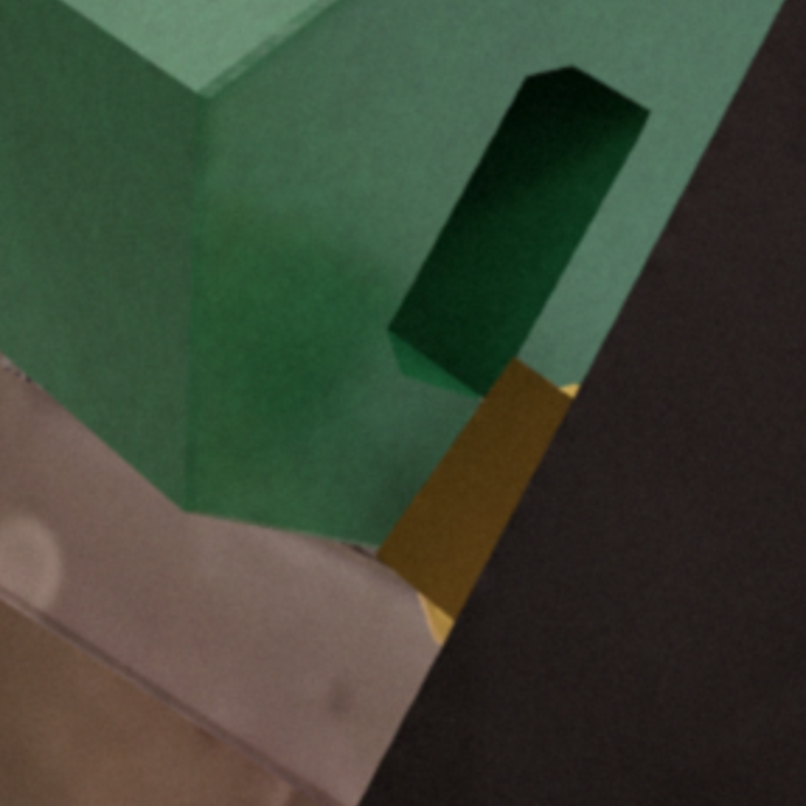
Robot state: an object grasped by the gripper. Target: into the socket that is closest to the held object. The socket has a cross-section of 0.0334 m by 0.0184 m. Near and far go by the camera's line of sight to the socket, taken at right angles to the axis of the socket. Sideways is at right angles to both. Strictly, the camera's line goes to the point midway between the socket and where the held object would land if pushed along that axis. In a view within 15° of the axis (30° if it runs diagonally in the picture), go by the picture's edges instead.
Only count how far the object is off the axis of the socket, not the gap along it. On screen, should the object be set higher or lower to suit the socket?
higher
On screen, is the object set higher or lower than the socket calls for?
lower
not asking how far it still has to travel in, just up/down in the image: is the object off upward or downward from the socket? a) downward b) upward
a
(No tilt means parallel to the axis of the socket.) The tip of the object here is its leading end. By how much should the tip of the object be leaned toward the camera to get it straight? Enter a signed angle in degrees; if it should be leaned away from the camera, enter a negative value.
2°
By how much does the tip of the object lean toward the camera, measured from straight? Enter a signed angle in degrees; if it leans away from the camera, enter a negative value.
-2°
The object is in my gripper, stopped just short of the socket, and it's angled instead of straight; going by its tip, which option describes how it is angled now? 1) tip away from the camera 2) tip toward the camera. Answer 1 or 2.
1
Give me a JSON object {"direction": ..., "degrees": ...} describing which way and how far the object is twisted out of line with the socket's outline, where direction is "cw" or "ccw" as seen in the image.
{"direction": "cw", "degrees": 9}
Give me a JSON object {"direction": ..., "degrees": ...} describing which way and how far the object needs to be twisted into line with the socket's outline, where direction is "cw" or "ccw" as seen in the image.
{"direction": "ccw", "degrees": 9}
